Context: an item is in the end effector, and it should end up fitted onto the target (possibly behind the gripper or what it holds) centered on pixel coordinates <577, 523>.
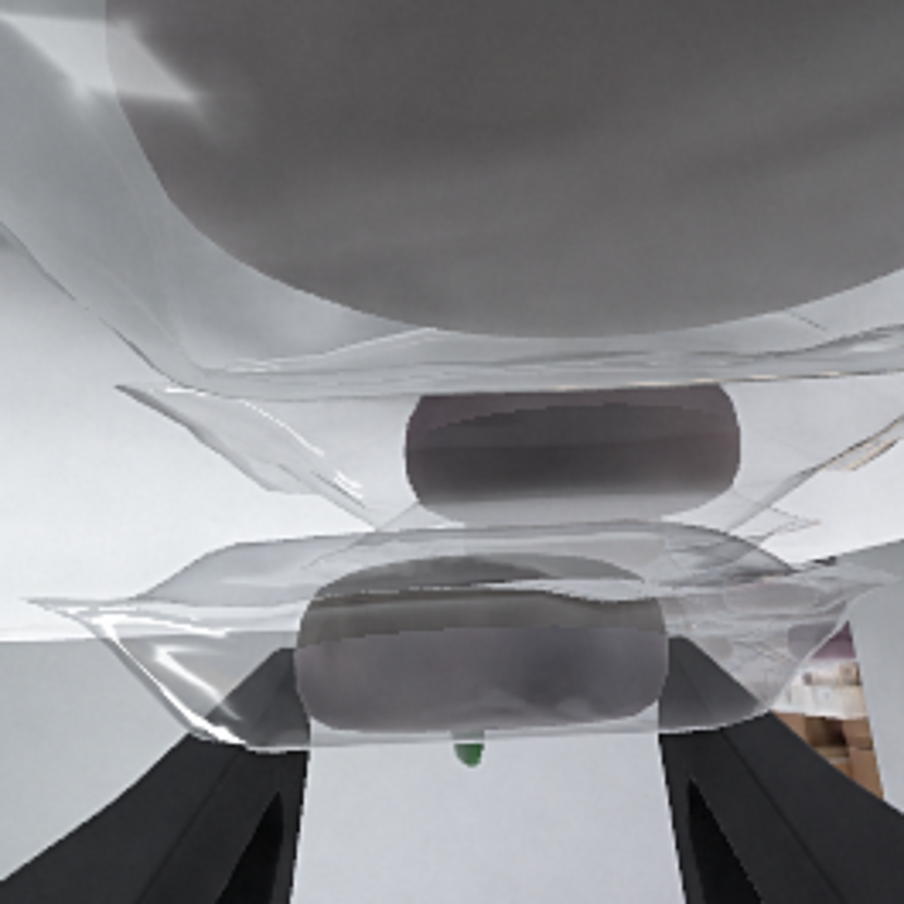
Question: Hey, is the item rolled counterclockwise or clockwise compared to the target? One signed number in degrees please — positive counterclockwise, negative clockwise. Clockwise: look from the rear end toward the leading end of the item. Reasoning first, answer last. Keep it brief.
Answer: Across its leading end, its midline runs from [265, 573] to [692, 555]
Matched to the target, that would run from [266, 574] to [692, 554]
So it's rolled about 1° clockwise
Final answer: -1
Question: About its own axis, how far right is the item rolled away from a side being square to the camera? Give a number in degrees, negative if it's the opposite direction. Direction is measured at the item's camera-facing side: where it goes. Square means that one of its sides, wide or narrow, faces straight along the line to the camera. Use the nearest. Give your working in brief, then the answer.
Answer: Across its leading end, its midline runs from [265, 573] to [692, 555]
Square to the camera, that would run from [263, 572] to [691, 556]
So it's rolled about 2° left
Final answer: -2
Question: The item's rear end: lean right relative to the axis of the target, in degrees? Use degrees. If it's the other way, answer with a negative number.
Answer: 0
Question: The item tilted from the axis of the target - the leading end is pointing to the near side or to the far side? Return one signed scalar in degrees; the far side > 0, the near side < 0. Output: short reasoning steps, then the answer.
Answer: If it were straight, the item would be seen about 85° from end-on
It's seen about 80° from end-on
Its rear end leans 85 - 80 = 5° to the near side, so its leading end points to the far side
Final answer: +5
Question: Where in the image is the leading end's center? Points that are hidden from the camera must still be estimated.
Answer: [479, 564]
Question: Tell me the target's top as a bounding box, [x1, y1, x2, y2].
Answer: [343, 475, 840, 555]
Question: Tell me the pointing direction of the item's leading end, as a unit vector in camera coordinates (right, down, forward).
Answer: [-0.04, -0.87, 0.48]
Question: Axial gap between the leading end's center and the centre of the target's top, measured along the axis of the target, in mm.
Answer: 4.2 mm
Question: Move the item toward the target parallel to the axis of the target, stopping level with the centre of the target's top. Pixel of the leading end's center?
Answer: [478, 528]
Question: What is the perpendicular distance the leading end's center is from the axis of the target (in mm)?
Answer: 12.1 mm
